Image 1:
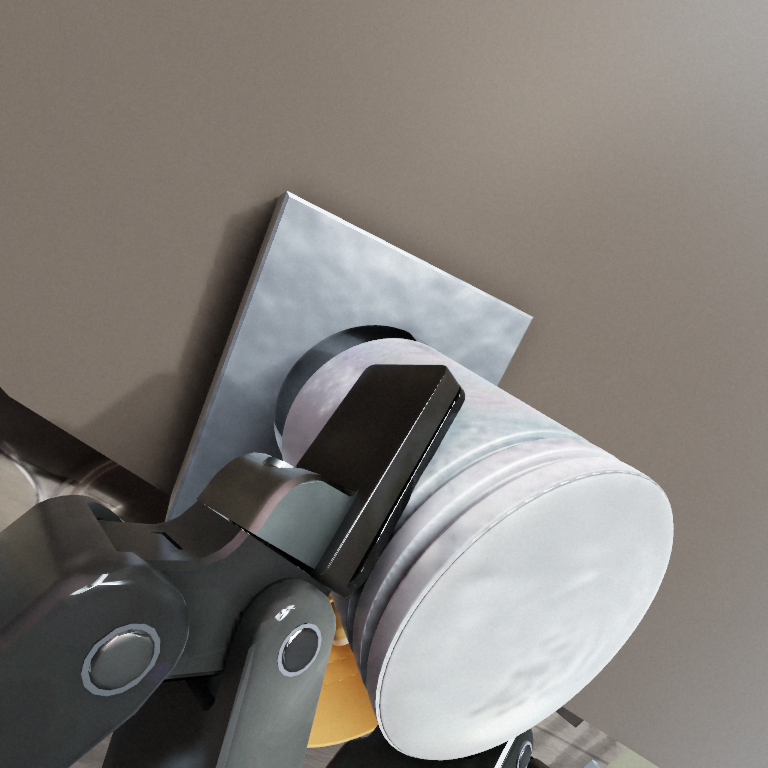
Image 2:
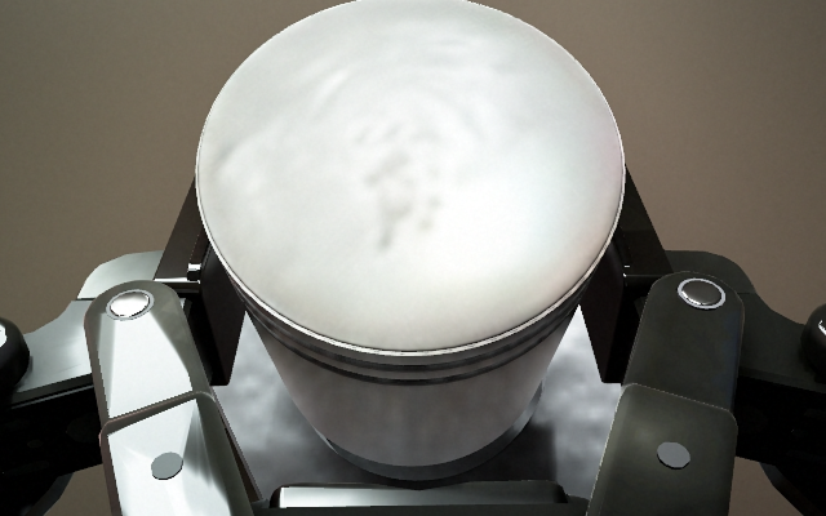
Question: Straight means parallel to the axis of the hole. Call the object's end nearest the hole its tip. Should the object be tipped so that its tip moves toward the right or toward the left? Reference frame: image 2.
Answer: Its tip should move toward the right.
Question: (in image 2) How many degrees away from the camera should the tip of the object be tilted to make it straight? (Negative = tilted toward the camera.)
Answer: 2°
